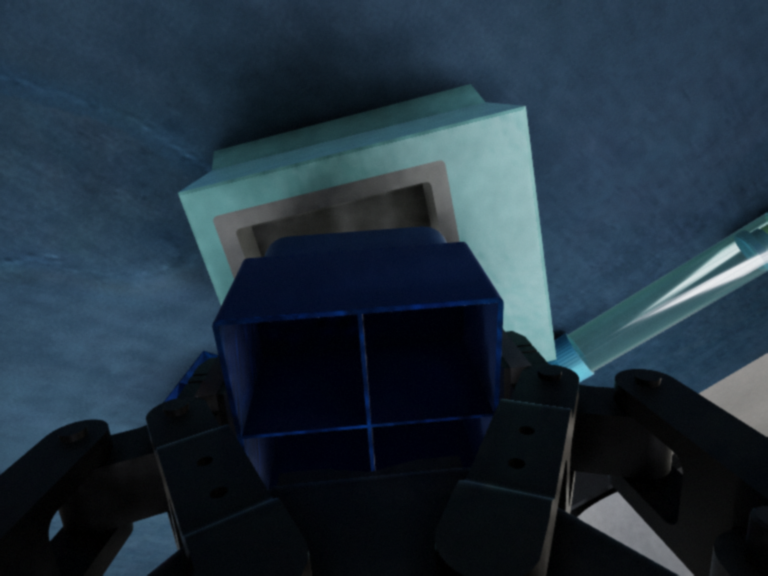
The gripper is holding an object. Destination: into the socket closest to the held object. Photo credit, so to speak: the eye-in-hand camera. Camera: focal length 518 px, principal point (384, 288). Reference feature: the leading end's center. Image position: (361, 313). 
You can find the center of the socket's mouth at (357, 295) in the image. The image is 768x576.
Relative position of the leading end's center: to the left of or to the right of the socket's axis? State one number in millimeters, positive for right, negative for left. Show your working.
Leading end at (361, 313), socket at (357, 295)
Gap along the axis ≈ 4.3 mm
Pushed straight in, it lands at (361, 308)
Its miss has a component of 2.6 px right
Scale that way ≈ 2.85 px/mm
Offset = 2.6 / 2.85 = 0.9 mm
Answer: 0.9

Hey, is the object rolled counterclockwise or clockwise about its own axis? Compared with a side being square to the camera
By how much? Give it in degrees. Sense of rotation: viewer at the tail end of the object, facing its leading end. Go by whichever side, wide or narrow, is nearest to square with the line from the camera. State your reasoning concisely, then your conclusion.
Across its leading end, its midline runs from (274, 320) to (447, 306)
Square to the camera, that would run from (274, 319) to (447, 307)
So it's rolled about 1° counterclockwise
Answer: 1 deg counterclockwise

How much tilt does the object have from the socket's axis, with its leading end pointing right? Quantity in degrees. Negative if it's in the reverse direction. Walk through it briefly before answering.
Leading end at (361, 313)
50 mm back along its center line: (367, 402)
If it were straight, that would be at (370, 392)
The difference has a component of 3.5 px left
At about 3.89 px/mm, that's 3.5 / 3.89 = 0.9 mm
Its tail end leans asin(0.9 / 50) = 1° that way, so its leading end points right
Answer: 1

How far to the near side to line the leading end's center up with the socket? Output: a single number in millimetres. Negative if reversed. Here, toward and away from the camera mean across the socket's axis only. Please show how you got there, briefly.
Leading end at (361, 313), socket at (357, 295)
Gap along the axis ≈ 4.3 mm
Pushed straight in, it lands at (361, 308)
Its miss has a component of 13.4 px to the far side
Scale that way ≈ 2.62 px/mm
Offset = 13.4 / 2.62 = 5.1 mm
Answer: 5.1

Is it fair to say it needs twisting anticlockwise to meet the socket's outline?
Yes

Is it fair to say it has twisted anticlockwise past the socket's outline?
No

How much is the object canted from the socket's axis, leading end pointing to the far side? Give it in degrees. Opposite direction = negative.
-3

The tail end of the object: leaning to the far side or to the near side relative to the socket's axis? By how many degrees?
3 deg to the far side
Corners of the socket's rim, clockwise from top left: (234, 229), (430, 181), (464, 353), (293, 395)
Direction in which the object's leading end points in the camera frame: [-0.07, -0.41, 0.91]
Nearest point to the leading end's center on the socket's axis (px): (357, 300)
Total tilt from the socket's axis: 3 deg
